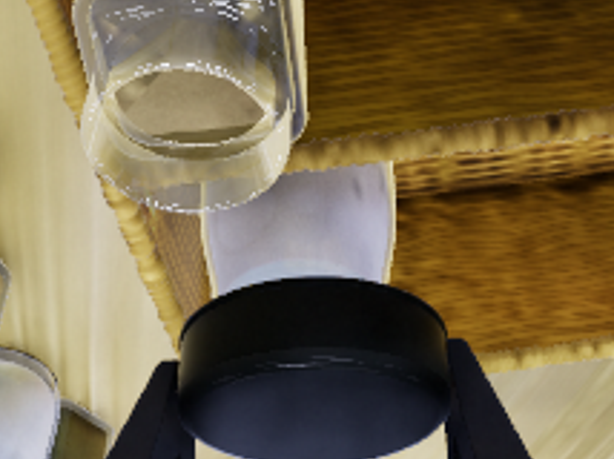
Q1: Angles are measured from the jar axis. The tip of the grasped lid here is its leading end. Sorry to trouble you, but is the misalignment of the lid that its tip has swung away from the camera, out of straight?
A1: No
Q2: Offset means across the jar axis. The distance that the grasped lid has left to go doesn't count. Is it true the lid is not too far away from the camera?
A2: No
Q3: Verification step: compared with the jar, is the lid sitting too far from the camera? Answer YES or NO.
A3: YES
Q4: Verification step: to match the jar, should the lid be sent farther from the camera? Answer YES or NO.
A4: NO
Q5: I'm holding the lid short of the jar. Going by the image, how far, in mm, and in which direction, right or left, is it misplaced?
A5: 23.3 mm, right
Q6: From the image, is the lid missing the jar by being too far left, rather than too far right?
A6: No
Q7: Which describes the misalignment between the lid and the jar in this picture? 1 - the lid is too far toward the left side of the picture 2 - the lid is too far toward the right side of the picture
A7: 2
